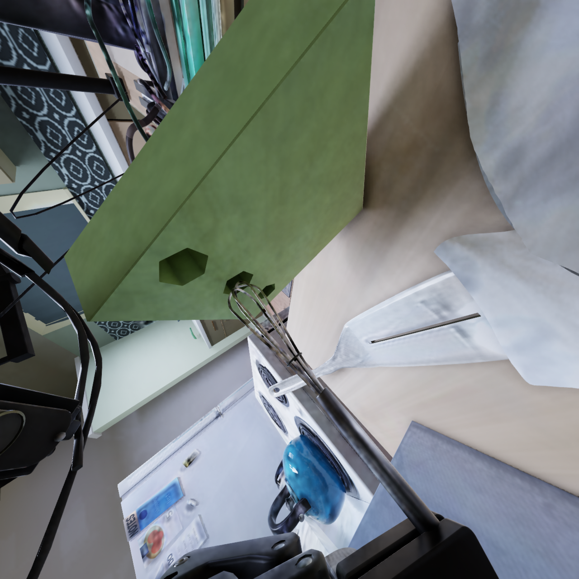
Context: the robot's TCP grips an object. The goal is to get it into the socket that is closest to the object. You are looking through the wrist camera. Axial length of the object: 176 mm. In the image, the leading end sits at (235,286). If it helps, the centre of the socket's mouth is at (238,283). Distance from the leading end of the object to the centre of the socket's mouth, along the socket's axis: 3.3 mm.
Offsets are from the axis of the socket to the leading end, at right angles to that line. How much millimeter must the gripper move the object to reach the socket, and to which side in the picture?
2.2 mm to the right

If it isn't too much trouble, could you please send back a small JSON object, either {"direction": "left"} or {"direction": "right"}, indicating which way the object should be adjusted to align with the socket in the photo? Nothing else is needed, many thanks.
{"direction": "right"}
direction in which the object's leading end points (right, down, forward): [-0.64, -0.67, 0.38]
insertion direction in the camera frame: [-0.63, -0.70, 0.33]

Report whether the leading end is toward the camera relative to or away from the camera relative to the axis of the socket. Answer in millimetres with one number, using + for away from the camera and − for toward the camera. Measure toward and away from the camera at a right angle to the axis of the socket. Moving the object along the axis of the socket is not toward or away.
-5.7

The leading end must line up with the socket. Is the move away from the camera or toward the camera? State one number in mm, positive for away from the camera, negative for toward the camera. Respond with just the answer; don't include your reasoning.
5.7
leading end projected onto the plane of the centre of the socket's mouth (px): (232,281)
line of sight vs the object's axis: 56°

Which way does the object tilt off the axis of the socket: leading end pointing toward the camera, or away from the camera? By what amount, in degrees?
away, 3°
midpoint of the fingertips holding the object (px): (472,567)
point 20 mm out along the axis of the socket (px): (259,309)
